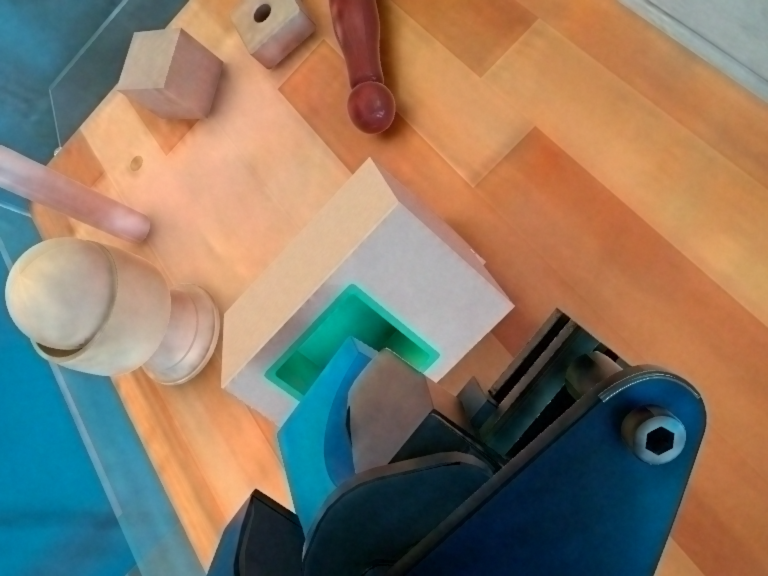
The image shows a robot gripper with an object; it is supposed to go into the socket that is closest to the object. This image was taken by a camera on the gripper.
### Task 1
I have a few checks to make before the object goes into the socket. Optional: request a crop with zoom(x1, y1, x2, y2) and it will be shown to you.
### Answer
zoom(190, 216, 550, 576)
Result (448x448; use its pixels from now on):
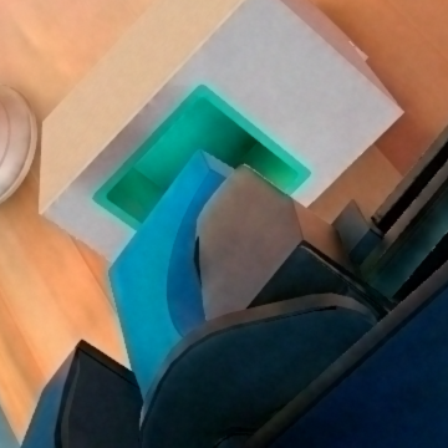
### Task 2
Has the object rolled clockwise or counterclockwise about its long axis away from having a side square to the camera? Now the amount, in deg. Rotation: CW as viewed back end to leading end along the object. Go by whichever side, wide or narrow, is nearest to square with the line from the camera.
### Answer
counterclockwise, 32.2°
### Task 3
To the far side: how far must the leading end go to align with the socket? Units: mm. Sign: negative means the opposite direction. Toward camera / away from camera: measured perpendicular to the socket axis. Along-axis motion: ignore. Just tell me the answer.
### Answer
+2.4
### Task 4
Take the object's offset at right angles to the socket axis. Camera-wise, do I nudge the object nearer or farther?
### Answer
farther
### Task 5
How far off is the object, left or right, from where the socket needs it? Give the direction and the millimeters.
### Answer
1.4 mm left
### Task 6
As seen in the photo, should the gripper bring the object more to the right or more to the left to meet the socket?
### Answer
It should bring it more to the right.
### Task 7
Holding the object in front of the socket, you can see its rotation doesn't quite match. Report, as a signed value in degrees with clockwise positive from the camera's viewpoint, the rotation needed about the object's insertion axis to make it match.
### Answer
+6.0 degrees
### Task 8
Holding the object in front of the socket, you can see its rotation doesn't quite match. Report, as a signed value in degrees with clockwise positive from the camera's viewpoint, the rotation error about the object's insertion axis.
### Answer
-6.0 degrees
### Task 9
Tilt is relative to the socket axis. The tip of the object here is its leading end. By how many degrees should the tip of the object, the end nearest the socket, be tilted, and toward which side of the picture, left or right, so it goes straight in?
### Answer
5.2° to the right
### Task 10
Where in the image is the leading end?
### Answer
(211, 242)
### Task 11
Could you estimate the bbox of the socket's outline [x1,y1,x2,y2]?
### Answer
[103, 95, 300, 268]
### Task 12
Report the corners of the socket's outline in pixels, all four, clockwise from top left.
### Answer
(201, 95), (300, 174), (205, 268), (103, 196)
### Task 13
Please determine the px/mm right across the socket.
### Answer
4.6
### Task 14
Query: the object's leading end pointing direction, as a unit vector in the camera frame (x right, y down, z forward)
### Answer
[-0.25, -0.35, 0.90]
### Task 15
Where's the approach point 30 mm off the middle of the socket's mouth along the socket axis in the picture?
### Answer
(225, 263)
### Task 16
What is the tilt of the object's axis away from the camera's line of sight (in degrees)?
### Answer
32.9°
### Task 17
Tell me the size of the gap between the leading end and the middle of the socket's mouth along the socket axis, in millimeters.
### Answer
25.4 mm
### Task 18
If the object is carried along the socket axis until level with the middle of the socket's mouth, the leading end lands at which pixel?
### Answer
(194, 178)
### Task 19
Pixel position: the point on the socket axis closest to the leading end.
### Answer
(221, 250)
